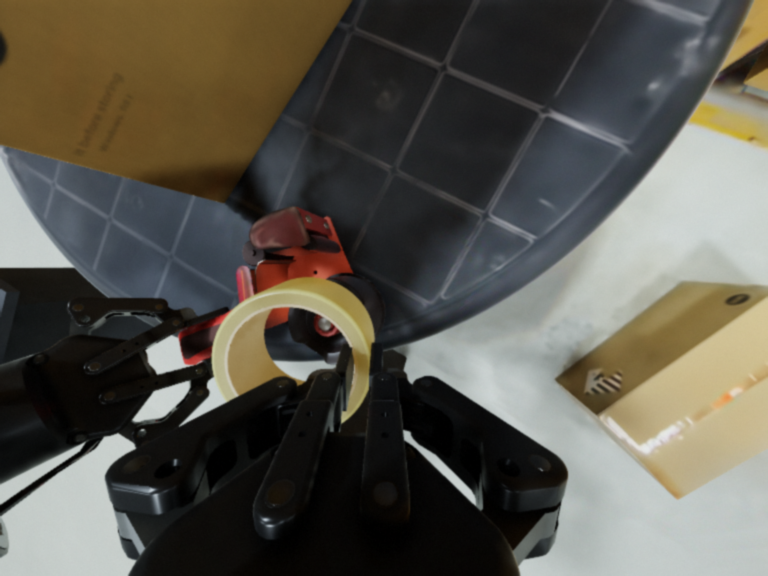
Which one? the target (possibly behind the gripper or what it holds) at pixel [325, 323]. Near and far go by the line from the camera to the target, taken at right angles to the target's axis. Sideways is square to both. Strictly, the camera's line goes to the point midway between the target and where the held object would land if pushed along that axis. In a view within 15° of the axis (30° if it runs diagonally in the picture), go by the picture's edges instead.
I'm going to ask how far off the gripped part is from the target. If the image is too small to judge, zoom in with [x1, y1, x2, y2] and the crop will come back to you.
[240, 240, 440, 440]
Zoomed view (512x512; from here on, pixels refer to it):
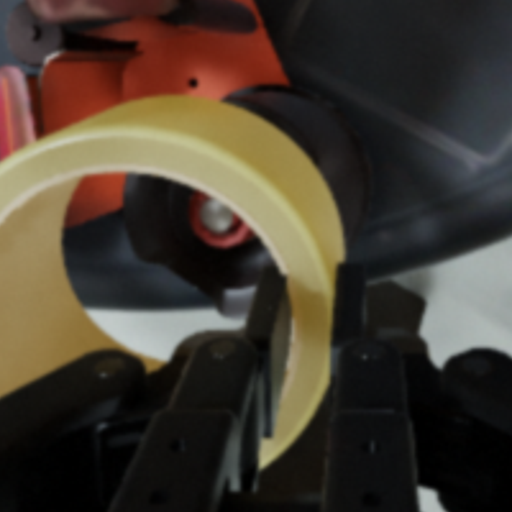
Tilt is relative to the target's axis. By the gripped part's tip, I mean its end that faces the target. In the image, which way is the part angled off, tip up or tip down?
Tip up
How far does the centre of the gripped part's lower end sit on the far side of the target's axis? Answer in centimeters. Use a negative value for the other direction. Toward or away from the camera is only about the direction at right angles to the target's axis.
1.09
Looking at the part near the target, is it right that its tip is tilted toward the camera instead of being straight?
No
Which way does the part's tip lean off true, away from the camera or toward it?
Away
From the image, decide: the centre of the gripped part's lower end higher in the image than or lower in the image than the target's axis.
lower
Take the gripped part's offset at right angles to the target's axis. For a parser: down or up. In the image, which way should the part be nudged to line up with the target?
up
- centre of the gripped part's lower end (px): [186, 250]
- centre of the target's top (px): [220, 213]
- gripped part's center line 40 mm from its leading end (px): [144, 311]
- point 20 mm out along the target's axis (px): [192, 228]
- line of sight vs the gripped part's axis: 26°
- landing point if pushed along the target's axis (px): [200, 242]
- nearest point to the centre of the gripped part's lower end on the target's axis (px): [206, 221]
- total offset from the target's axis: 1.20 cm
